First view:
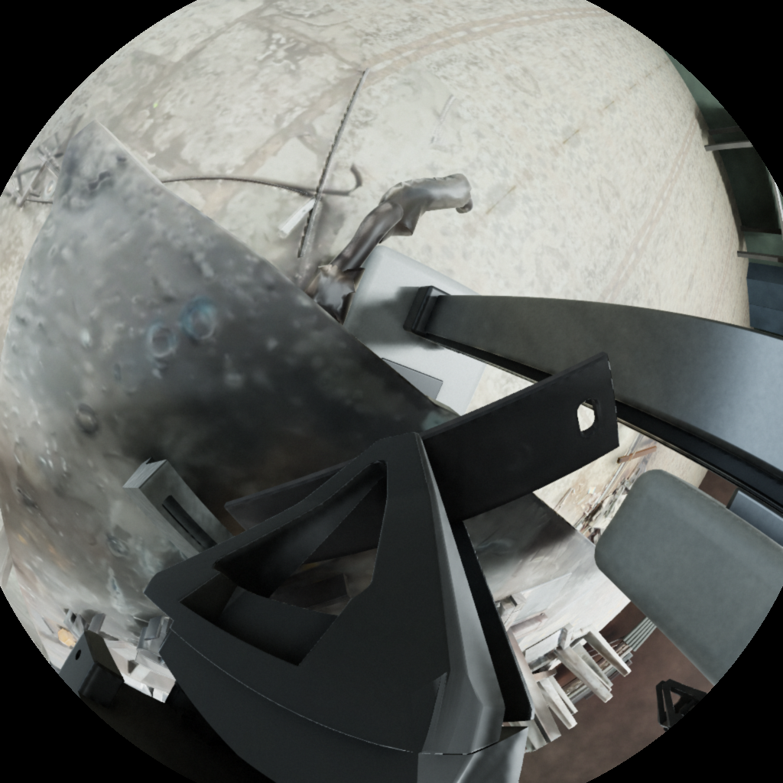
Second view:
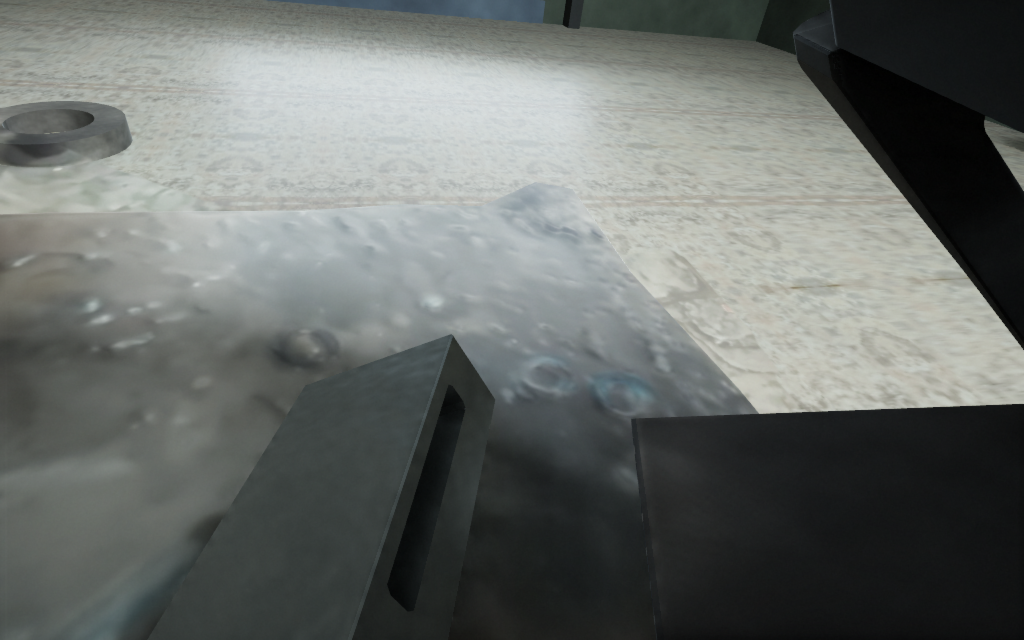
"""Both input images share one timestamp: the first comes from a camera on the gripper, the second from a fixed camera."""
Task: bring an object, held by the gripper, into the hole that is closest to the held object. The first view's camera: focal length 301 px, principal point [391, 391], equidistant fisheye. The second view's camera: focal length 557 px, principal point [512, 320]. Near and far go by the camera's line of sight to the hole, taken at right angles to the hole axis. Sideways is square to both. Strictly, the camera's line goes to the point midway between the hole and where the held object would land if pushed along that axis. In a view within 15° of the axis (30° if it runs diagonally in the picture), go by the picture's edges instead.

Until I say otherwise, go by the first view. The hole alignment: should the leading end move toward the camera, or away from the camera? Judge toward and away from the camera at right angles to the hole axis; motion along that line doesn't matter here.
toward
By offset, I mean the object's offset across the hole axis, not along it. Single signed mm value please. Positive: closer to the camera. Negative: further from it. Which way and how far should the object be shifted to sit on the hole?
14
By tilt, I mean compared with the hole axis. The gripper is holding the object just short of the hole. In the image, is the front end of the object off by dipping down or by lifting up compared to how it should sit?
down
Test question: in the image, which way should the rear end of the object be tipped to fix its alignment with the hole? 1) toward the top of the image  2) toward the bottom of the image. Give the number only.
2
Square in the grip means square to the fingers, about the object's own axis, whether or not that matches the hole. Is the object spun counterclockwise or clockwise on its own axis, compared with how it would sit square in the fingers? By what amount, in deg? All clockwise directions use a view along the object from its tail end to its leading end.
clockwise, 2 degrees
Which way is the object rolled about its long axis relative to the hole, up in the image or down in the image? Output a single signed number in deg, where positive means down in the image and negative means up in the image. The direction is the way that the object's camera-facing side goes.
-1
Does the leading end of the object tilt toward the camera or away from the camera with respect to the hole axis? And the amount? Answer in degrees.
toward, 9 degrees
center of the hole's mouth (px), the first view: [196, 532]
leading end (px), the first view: [256, 537]
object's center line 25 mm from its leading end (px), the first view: [298, 528]
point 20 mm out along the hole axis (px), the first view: [213, 536]
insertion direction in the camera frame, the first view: [-0.87, 0.25, 0.43]
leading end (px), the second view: [641, 521]
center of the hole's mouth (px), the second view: [434, 479]
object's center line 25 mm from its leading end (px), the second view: [813, 520]
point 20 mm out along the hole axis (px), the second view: [531, 454]
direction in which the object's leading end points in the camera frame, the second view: [-0.98, 0.07, 0.17]
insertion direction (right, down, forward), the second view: [-0.89, 0.31, 0.34]
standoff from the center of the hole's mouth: 35 mm
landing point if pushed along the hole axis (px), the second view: [449, 558]
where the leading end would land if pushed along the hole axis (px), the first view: [219, 531]
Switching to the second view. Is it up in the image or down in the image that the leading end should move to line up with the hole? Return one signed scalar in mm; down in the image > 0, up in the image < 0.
-14
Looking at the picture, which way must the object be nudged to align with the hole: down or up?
Up
